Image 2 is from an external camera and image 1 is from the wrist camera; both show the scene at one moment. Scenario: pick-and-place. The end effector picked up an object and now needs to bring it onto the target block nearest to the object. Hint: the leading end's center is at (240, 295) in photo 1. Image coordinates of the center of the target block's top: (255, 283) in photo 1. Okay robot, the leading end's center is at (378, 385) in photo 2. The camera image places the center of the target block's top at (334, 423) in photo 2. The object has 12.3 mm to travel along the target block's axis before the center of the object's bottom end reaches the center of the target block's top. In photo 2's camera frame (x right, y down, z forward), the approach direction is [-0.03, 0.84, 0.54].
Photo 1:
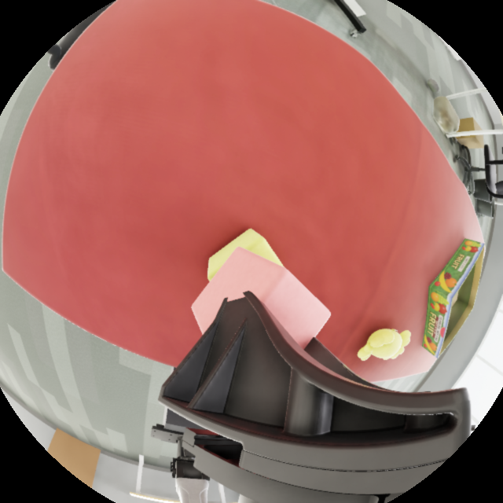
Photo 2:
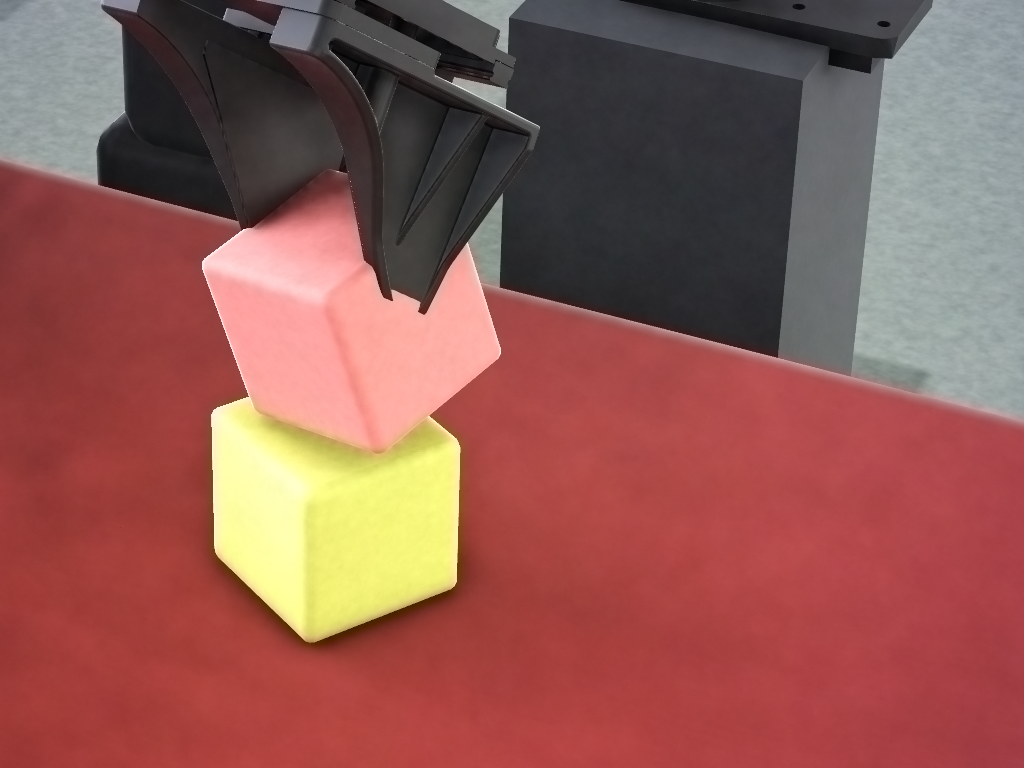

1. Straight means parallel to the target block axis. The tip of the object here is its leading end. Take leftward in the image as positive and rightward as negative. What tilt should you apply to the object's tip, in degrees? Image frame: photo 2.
16°

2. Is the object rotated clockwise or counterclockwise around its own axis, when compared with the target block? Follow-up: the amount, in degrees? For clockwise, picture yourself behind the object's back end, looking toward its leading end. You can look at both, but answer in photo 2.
12 degrees counterclockwise

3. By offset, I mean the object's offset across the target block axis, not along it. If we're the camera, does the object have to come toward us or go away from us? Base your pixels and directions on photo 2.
toward us

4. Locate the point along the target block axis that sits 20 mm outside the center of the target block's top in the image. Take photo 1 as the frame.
(259, 293)

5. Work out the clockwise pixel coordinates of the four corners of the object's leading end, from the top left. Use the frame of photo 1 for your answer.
(237, 245), (283, 285), (244, 335), (190, 306)

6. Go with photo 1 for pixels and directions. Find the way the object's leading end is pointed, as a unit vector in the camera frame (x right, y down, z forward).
[-0.45, -0.21, 0.87]

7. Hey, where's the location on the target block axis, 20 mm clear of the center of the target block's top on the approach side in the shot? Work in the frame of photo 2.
(334, 372)

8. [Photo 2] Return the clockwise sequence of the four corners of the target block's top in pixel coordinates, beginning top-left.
(210, 407), (359, 356), (460, 440), (307, 495)

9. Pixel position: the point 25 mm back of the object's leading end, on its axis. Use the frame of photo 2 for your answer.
(357, 323)

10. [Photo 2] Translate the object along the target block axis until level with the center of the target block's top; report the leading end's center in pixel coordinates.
(378, 417)

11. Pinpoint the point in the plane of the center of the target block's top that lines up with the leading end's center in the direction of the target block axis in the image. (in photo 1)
(239, 289)
